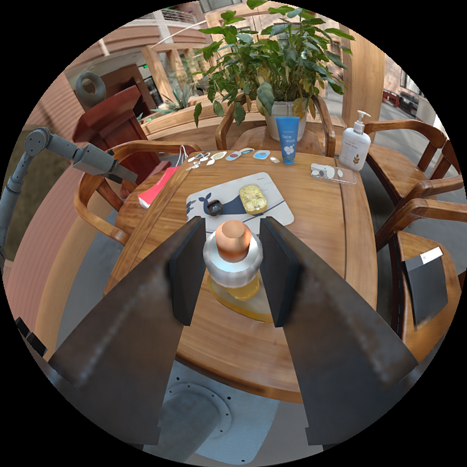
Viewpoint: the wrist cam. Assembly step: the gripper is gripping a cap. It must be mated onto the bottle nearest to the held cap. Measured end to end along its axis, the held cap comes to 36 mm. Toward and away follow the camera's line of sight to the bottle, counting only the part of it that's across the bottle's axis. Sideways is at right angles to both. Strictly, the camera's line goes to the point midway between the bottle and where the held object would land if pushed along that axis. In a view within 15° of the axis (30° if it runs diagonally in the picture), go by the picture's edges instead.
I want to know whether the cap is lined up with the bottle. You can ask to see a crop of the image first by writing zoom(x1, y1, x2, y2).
zoom(160, 200, 280, 320)
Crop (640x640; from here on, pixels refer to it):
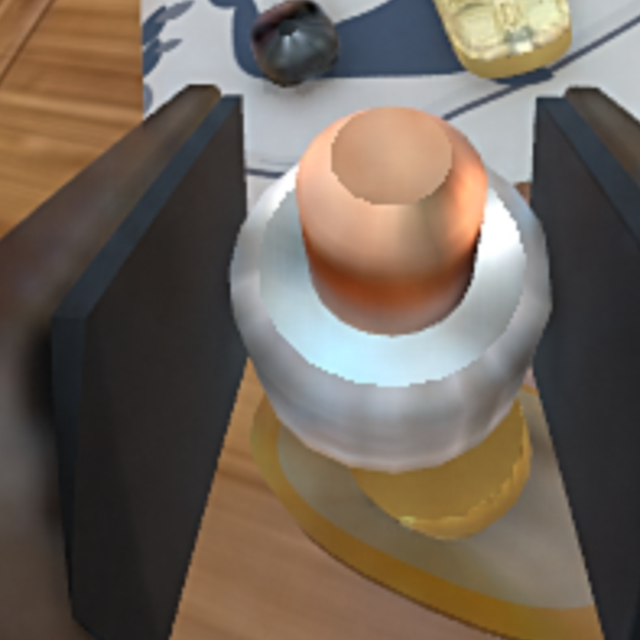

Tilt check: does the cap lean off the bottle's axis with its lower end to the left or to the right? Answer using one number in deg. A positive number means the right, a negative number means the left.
-11

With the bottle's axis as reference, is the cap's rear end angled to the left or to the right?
right

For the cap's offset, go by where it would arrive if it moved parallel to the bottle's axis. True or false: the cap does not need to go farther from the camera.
True

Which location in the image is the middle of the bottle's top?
(431, 430)

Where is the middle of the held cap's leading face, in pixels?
(391, 339)

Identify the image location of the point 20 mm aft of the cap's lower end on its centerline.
(391, 254)

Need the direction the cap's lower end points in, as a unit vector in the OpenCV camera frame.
[0.00, 0.55, 0.84]

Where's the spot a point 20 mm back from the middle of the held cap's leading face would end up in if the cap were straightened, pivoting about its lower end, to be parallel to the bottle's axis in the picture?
(344, 259)

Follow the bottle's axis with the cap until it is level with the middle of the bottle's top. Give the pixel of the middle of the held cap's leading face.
(430, 403)
